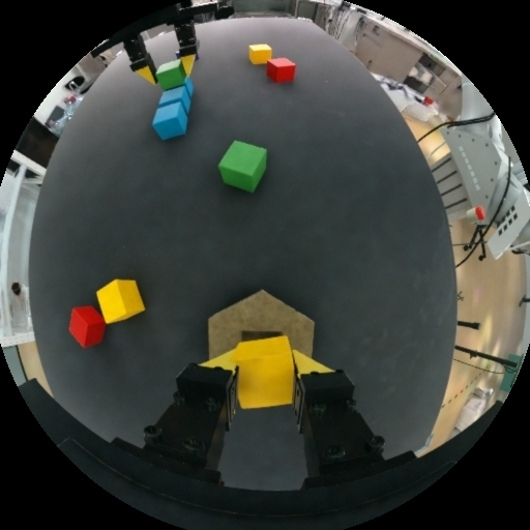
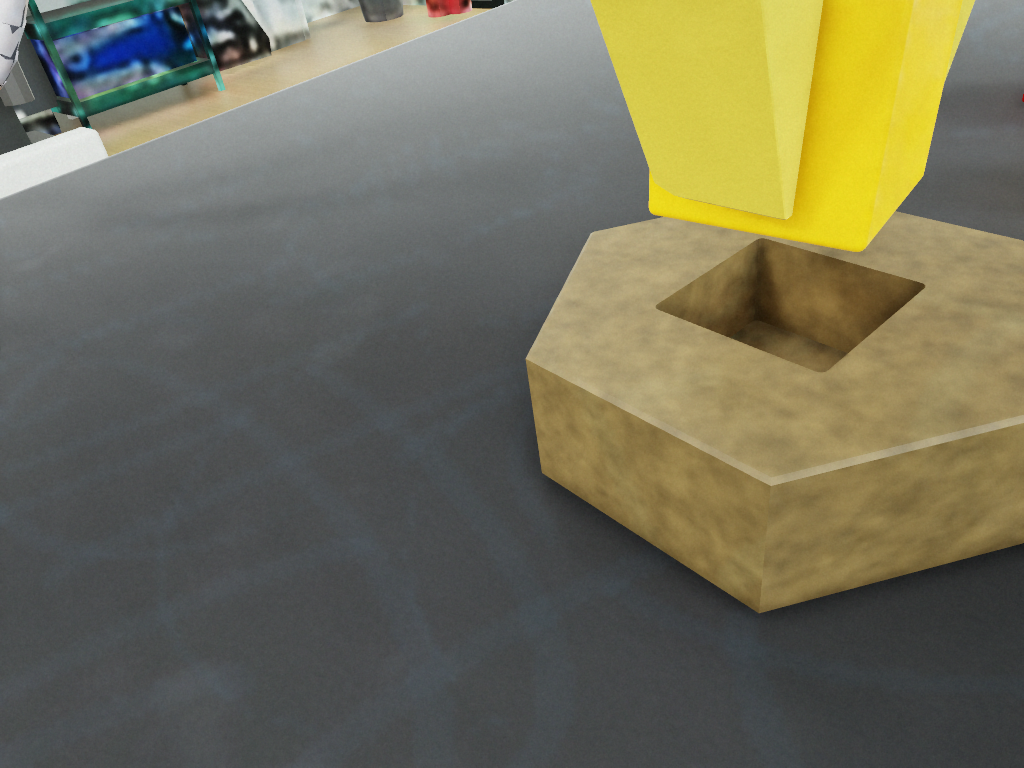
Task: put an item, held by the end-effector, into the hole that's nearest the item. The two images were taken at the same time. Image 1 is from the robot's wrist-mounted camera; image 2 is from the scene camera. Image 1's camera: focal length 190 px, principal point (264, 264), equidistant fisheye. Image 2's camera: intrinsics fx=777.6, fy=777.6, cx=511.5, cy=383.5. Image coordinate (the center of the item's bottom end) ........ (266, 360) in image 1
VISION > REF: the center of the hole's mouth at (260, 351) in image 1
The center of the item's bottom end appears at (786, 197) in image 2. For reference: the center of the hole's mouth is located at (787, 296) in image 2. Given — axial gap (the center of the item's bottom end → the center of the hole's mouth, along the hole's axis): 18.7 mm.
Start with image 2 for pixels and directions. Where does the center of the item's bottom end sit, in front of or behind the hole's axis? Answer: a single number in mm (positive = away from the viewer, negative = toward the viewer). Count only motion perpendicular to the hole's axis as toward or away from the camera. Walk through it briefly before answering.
Image 2: leading end at (786, 197), hole at (787, 296)
Image 1: leading end at (266, 360), hole at (260, 351)
Let g be the gap along the axis, d the offset away from image 2's camera, and s the offset to the right in image 2
s ≈ -1.4 mm
In image 2 it looks 14.3 mm out along the axis: 0.86 g + 0.51 d = 14.3
In image 1 it looks 3.8 mm across the axis (right is positive): -0.88 d - 0.47 s = 3.8
Solving: g = 18.7 mm, d = -3.6 mm
Answer: -3.6

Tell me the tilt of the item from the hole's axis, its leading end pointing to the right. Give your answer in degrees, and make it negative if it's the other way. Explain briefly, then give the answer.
Leading end at (786, 197)
10 mm back along its center line: (795, 128)
If it were straight, that would be at (792, 129)
The difference has a component of 2.9 px to the right
At about 7.65 px/mm, that's 2.9 / 7.65 = 0.4 mm
Its rear end leans asin(0.4 / 10) = 2° that way, so its leading end points to the left
Answer: -2

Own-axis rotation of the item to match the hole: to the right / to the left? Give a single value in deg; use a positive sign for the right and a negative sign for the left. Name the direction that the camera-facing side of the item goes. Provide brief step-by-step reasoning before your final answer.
Across its leading end, its midline runs from (691, 182) to (896, 214)
Matched to the hole, that would run from (702, 176) to (887, 222)
So it's rolled about 12° to the right
Answer: -12

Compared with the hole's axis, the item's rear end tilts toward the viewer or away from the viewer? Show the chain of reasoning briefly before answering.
If it were straight, the item would be seen about 66° from end-on
It's seen about 69° from end-on
Its rear end leans 69 - 66 = 3° away from the viewer, so its leading end points toward the viewer
Answer: away
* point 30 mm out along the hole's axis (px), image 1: (260, 369)
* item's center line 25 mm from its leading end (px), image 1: (265, 379)
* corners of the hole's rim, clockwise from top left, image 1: (239, 330), (282, 331), (280, 370), (239, 368)
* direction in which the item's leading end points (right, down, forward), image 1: [0.04, 0.10, 0.99]
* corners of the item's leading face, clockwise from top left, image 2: (645, 216), (731, 154), (923, 179), (862, 256)
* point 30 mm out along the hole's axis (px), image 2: (804, 110)
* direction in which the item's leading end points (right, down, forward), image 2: [0.08, 0.83, 0.56]
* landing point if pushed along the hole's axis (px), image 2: (777, 307)
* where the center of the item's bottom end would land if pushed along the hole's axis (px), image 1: (265, 350)

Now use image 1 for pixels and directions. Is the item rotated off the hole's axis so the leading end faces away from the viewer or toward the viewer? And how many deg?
away, 1°

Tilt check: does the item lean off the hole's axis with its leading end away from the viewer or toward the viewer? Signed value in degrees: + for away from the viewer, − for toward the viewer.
1
